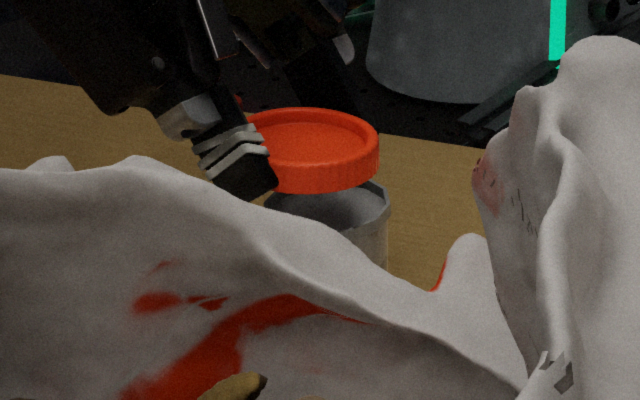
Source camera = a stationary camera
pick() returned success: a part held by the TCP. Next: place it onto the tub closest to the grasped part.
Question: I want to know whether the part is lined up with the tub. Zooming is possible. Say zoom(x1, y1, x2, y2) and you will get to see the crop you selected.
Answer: zoom(180, 50, 470, 340)
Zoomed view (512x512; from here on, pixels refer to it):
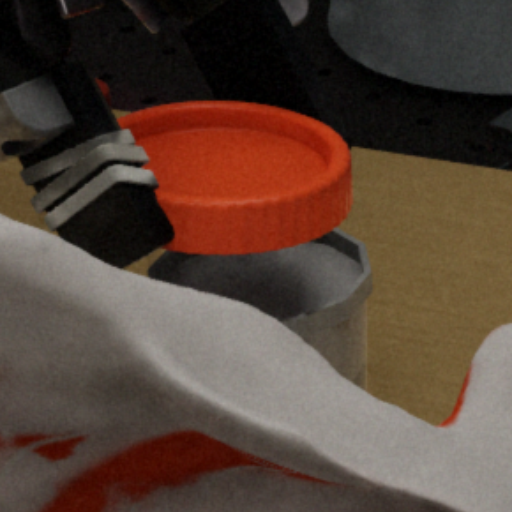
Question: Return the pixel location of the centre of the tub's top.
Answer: [258, 270]
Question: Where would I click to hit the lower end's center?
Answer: [218, 198]
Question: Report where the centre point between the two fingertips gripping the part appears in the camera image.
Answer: [231, 227]
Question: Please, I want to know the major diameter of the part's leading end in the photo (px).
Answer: 269 px
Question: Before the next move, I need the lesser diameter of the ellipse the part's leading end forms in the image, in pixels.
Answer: 110 px
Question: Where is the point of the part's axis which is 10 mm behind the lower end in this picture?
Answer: [219, 150]
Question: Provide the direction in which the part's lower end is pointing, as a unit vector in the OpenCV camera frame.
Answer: [-0.02, 0.90, 0.43]
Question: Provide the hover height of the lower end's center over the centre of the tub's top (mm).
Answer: 23.4 mm
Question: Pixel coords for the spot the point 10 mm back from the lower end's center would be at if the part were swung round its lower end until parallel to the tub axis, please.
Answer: [213, 151]
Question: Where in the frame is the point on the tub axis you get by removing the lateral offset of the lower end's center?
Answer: [247, 165]
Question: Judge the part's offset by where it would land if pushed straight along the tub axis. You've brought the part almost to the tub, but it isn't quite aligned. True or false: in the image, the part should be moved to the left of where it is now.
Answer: False
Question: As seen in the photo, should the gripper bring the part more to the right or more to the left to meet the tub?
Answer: It should bring it more to the right.
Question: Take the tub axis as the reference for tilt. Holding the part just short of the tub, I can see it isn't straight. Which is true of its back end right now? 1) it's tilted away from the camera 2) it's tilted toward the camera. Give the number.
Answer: 1
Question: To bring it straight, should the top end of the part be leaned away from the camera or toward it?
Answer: Lean it 2 degrees toward the camera.
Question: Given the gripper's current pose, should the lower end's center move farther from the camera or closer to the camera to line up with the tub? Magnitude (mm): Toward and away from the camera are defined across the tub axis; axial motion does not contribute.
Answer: farther, 12.9 mm
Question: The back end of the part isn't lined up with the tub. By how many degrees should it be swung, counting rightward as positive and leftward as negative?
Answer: -6°
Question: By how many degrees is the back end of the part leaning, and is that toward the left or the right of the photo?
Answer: 6°, toward the right.
